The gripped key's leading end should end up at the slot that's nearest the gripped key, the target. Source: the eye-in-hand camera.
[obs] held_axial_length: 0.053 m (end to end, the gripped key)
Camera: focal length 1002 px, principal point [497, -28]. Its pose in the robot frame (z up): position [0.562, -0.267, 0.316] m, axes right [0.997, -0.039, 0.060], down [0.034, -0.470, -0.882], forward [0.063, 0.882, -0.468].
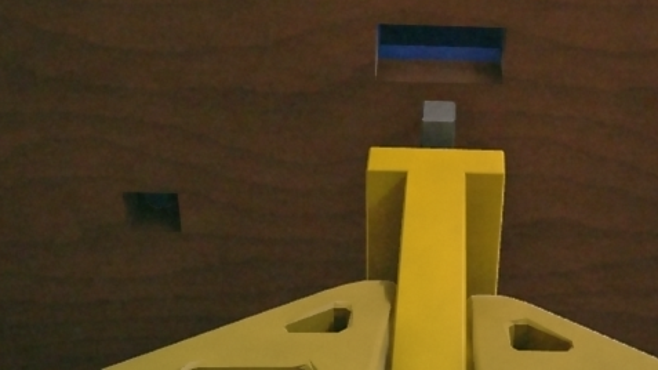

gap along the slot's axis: 19.5 mm
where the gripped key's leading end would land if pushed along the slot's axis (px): [438, 69]
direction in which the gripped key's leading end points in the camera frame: [-0.03, -0.45, 0.89]
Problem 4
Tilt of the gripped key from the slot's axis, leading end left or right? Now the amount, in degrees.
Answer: 1 deg right
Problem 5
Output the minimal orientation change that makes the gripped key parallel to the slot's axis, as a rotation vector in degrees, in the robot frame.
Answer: [0, 0, 1]
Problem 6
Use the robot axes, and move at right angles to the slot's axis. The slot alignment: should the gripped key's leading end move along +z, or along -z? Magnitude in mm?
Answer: 2.4 mm +z
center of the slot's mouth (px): [440, 54]
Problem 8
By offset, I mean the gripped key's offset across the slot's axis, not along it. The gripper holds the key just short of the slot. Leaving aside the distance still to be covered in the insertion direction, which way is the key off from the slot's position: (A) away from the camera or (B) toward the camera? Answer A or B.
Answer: A
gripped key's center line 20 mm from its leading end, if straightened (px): [434, 271]
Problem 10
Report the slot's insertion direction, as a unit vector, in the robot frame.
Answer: [0.00, 1.00, -0.02]
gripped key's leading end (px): [437, 154]
